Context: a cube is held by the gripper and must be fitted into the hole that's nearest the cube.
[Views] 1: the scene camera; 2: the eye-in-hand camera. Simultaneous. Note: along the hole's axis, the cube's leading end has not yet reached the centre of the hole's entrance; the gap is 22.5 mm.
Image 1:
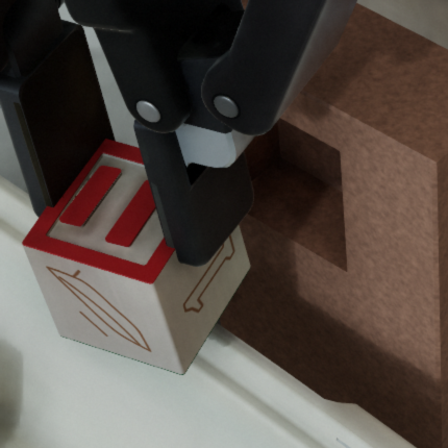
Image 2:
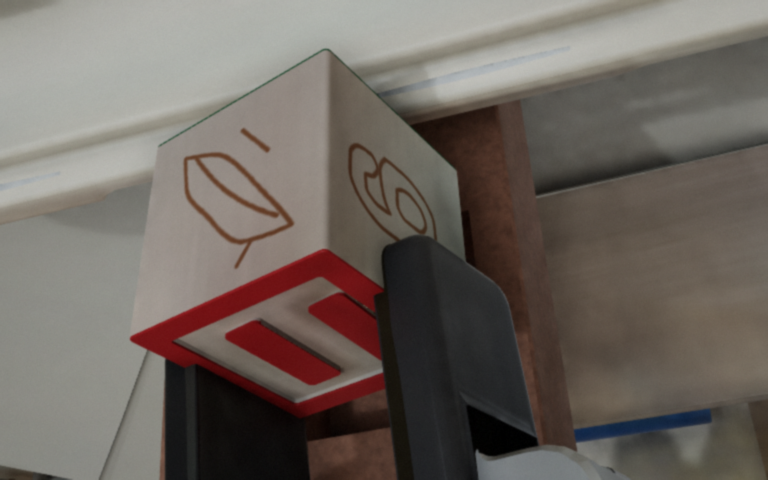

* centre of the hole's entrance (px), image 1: (280, 177)
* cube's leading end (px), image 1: (175, 201)
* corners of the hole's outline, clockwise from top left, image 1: (212, 80), (339, 151), (347, 272), (226, 201)
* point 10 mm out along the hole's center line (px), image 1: (248, 203)
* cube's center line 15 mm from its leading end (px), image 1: (139, 255)
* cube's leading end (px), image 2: (376, 294)
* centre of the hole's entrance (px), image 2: (379, 325)
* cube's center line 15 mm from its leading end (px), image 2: (308, 246)
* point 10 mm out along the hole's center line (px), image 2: (356, 303)
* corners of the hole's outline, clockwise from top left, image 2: (284, 254), (468, 209), (493, 409), (286, 445)
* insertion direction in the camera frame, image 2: [0.37, 0.41, 0.83]
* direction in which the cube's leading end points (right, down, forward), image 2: [0.59, 0.45, 0.67]
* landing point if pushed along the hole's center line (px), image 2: (428, 345)
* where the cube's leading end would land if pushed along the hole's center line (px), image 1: (249, 142)
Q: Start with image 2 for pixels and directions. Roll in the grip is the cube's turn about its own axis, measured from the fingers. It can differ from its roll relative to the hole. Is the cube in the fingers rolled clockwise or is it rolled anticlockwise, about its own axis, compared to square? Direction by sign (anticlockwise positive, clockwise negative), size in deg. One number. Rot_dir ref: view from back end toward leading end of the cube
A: -2
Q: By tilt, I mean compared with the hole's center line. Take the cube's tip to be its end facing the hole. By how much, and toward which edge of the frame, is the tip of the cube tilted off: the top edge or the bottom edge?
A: 6° toward the bottom edge
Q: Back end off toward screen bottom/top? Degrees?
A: Toward screen top, 6°
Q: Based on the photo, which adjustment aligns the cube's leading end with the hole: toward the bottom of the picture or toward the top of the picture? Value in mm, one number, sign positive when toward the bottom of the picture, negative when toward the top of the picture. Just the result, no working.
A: -5
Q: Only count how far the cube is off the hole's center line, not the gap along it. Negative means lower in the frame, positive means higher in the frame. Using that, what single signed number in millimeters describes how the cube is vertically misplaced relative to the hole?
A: -5 mm
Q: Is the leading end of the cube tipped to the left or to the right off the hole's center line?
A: right
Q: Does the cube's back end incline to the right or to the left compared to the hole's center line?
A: left
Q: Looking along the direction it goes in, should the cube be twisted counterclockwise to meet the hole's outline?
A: No.
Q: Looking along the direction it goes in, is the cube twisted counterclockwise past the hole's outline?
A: Yes.
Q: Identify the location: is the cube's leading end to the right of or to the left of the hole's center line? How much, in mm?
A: 9 mm right
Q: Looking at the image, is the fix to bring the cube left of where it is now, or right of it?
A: The fix is to bring it left.
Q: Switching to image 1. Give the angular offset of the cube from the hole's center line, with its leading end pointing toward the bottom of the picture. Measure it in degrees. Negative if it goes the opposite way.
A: -16
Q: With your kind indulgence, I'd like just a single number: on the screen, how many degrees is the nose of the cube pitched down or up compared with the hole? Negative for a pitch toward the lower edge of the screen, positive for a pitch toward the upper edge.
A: +16°
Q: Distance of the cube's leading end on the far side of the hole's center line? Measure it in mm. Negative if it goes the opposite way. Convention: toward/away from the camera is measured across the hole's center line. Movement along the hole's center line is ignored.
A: +1
